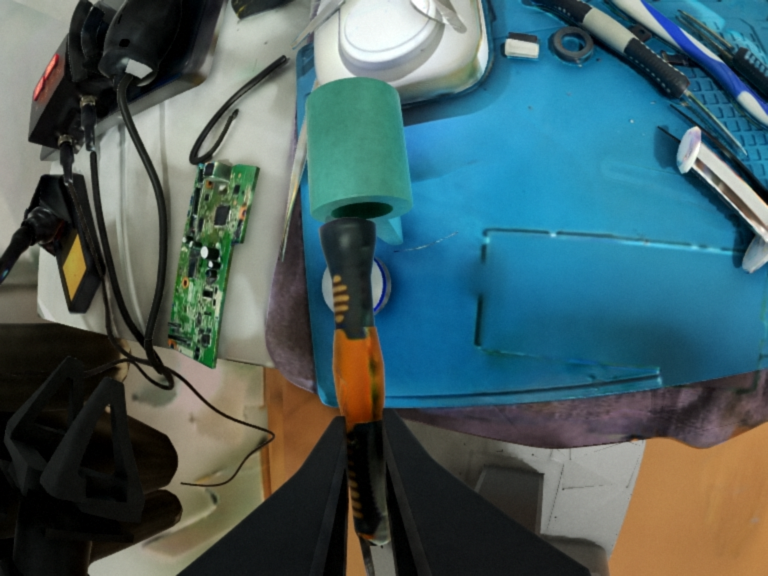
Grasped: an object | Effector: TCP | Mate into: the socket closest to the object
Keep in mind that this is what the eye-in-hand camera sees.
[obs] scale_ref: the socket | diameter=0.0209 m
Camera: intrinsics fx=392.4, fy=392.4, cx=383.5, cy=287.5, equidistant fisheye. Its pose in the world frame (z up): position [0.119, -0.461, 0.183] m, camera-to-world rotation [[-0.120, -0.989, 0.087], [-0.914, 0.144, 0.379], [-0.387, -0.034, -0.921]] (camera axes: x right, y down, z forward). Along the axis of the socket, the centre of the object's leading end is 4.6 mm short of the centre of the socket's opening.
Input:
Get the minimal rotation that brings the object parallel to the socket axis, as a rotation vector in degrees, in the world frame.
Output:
[0, -4, -1]
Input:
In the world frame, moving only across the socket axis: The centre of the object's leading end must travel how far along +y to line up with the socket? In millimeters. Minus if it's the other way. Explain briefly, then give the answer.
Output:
Move right ≈ 5.0 mm, along [-0.02, -0.90, -0.43]
Move to the far side ≈ 5.5 mm, along [0.01, 0.43, -0.90]
y: 5.0 × -0.9 + 5.5 × 0.43 = -2.1 mm
Answer: -2.1
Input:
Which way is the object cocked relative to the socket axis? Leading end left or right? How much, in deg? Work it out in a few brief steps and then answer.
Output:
Leading end at (347, 222)
50 mm back along its center line: (359, 383)
If it were straight, that would be at (362, 381)
The difference has a component of 2.4 px left
At about 3.29 px/mm, that's 2.4 / 3.29 = 0.7 mm
Its back end leans asin(0.7 / 50) = 1° that way, so its leading end points right
Answer: Right, 1 degree
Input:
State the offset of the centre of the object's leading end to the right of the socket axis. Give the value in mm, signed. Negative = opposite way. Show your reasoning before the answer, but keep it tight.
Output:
Leading end at (347, 222), socket at (362, 211)
Gap along the axis ≈ 4.6 mm
Pushed straight in, it lands at (346, 208)
Its miss has a component of 15.5 px left
Scale that way ≈ 3.07 px/mm
Offset = 15.5 / 3.07 = 5.0 mm
Answer: -5.0
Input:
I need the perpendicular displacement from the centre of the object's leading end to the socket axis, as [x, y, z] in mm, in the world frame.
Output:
[-0.1, -2.2, -7.1]
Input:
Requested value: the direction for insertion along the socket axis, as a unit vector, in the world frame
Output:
[1.00, -0.02, 0.00]
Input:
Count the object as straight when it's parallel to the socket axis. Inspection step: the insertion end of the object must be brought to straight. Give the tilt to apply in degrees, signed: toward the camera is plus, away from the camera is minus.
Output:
5°
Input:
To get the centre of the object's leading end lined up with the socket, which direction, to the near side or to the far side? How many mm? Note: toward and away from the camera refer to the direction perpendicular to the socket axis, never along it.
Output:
Far side, 5.5 mm
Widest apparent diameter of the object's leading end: 52 px
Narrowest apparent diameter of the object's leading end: 17 px
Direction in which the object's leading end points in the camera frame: [-0.09, -0.98, 0.16]
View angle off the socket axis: 74 degrees
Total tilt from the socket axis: 5 degrees
